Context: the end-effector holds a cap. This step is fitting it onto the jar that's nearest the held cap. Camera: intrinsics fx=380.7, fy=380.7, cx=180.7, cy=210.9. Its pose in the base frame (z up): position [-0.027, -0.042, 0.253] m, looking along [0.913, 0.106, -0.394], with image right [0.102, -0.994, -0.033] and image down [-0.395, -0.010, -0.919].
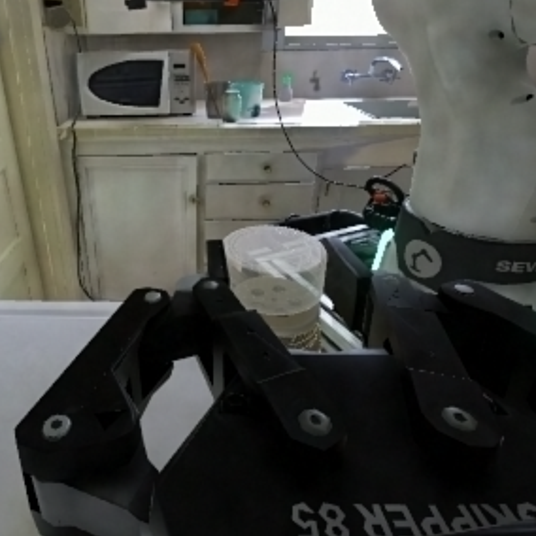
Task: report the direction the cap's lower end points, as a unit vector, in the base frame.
[0.00, -0.01, -1.00]

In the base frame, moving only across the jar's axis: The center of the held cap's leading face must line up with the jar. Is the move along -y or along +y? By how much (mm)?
2 mm -y

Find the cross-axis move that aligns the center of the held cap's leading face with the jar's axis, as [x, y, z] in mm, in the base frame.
[-0.2, -2.3, 0.0]

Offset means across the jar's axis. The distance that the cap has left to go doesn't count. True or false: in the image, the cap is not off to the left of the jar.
False

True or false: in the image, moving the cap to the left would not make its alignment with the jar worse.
False

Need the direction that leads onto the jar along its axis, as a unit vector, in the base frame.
[0.00, 0.00, -1.00]

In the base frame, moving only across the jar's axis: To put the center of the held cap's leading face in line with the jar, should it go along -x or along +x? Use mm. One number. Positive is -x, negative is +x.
0

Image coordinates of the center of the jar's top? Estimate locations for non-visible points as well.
(274, 299)

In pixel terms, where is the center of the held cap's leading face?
(270, 283)

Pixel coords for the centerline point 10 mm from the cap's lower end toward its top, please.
(271, 263)

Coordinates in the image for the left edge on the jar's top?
(229, 294)

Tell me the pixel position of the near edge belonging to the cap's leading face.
(267, 314)

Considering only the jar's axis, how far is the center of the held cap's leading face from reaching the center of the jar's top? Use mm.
9 mm

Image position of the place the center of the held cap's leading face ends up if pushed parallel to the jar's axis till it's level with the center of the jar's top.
(268, 299)
